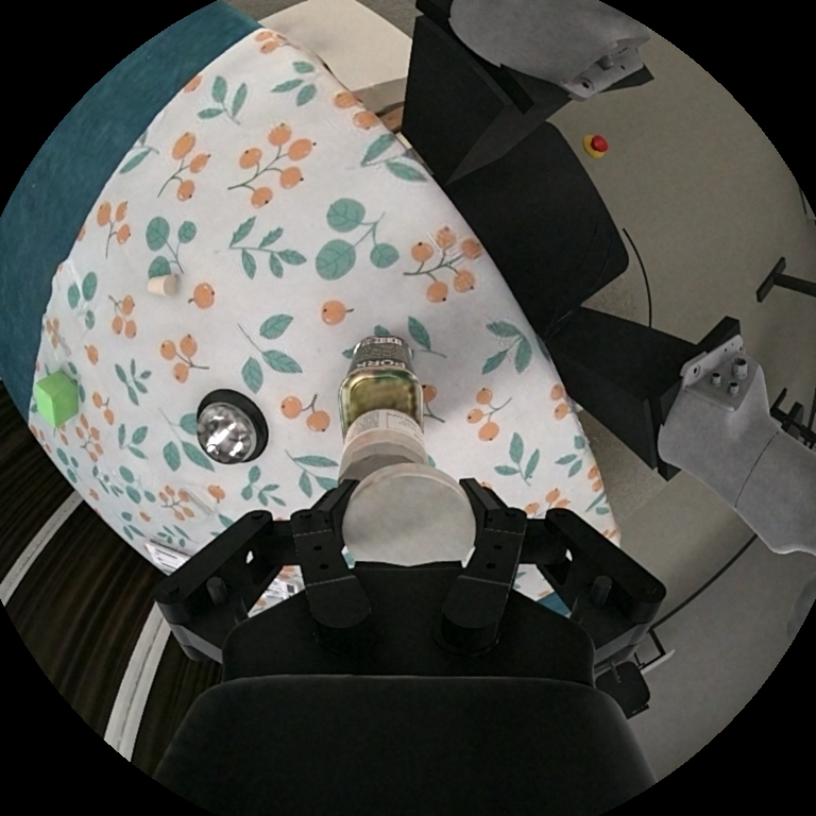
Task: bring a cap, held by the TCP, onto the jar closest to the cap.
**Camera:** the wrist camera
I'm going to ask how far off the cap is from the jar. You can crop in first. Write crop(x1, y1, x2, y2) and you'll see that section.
crop(290, 350, 530, 590)
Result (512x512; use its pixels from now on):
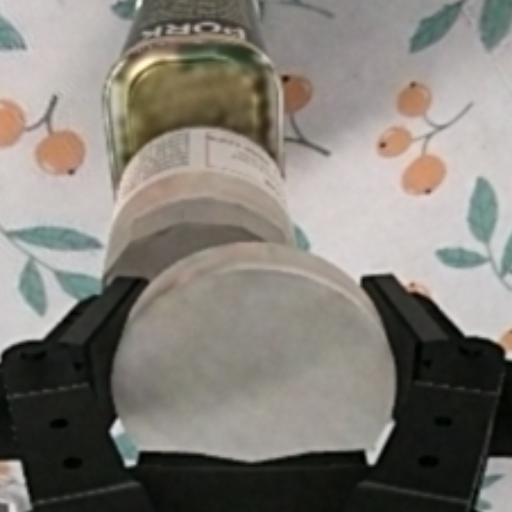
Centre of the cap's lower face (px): (254, 365)
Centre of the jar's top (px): (202, 308)
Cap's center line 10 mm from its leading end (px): (253, 391)
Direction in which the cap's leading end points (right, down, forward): [0.01, -0.17, 0.99]
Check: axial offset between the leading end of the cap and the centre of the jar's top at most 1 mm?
No
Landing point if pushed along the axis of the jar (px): (247, 298)
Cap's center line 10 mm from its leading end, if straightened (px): (257, 401)
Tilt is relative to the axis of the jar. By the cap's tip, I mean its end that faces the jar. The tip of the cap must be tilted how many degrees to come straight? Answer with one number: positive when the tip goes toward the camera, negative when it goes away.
+15°
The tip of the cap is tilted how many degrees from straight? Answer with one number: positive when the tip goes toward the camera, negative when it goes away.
-15°
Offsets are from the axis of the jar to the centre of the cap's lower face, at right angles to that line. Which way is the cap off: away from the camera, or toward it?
toward
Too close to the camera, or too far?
Too close.
